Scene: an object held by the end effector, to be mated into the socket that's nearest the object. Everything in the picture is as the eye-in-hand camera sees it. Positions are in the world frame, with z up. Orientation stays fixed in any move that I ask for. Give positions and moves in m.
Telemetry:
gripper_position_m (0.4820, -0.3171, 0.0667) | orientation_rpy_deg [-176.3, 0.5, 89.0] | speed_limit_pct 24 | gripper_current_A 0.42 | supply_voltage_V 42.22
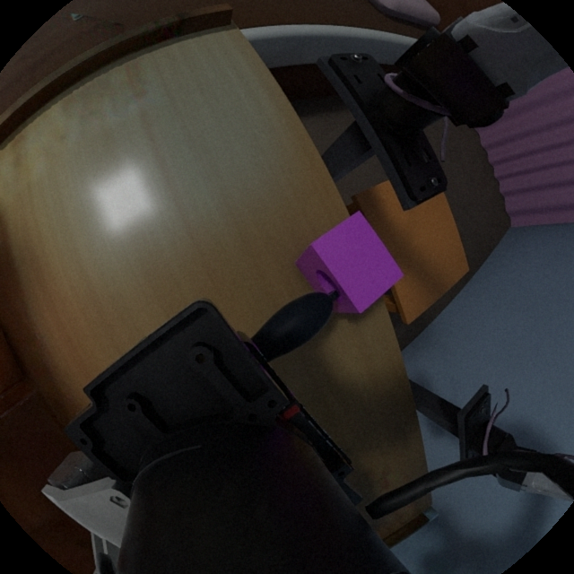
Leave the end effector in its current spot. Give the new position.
(0.4820, -0.3171, 0.0667)
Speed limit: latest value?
24%
